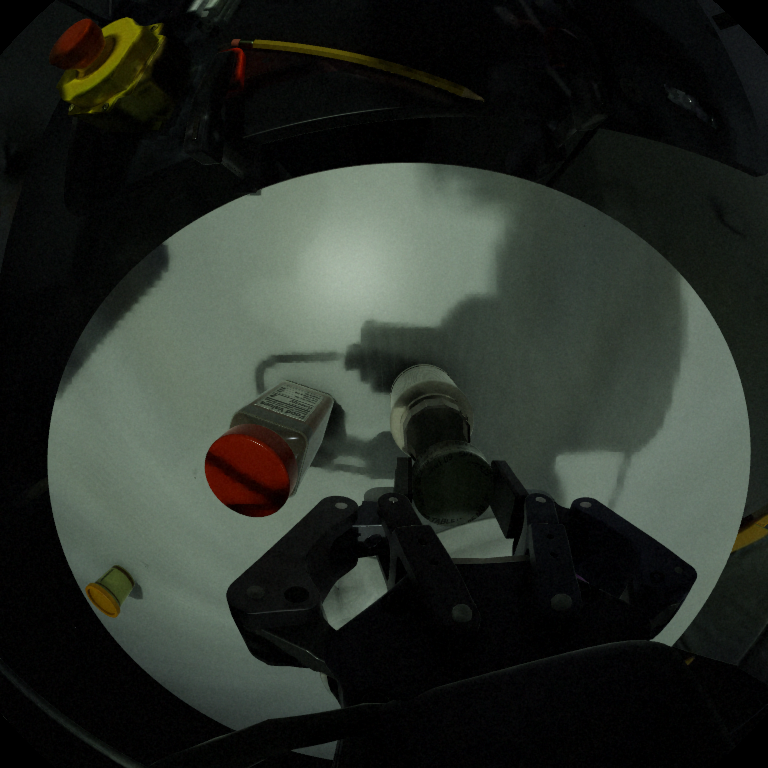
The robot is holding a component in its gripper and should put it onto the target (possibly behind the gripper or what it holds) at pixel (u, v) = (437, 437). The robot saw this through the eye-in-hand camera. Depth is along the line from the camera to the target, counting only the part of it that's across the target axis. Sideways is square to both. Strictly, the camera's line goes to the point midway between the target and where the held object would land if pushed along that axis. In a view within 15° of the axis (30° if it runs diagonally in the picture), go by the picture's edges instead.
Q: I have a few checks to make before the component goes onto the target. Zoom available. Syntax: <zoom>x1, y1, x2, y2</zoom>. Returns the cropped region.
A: <zoom>340, 380, 540, 580</zoom>
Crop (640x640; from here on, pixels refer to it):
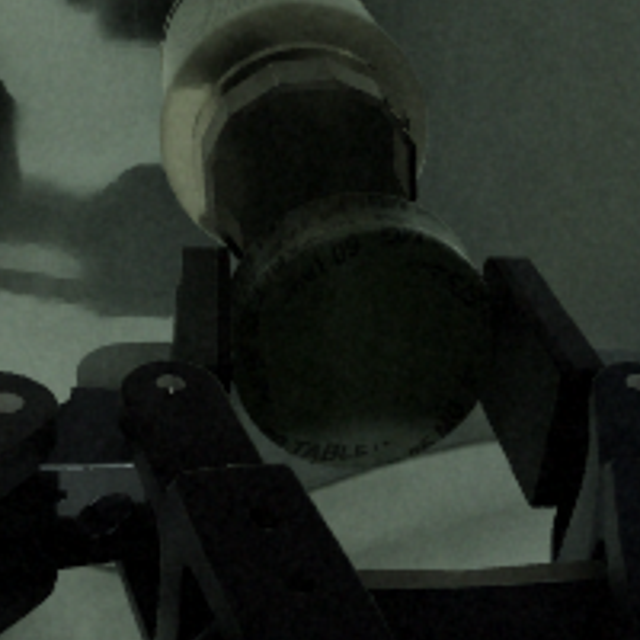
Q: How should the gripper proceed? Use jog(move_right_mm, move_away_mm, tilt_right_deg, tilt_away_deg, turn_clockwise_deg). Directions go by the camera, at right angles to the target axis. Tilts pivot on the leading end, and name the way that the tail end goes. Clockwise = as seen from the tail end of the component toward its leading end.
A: jog(0.5, -19.8, -1, 3, 0)
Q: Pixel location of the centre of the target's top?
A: (312, 184)
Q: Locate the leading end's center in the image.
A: (352, 313)
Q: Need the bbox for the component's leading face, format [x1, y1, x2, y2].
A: [224, 191, 476, 424]
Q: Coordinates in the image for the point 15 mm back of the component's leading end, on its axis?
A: (368, 356)
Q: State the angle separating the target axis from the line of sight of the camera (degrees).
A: 22 degrees
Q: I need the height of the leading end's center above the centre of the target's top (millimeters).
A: 7.1 mm
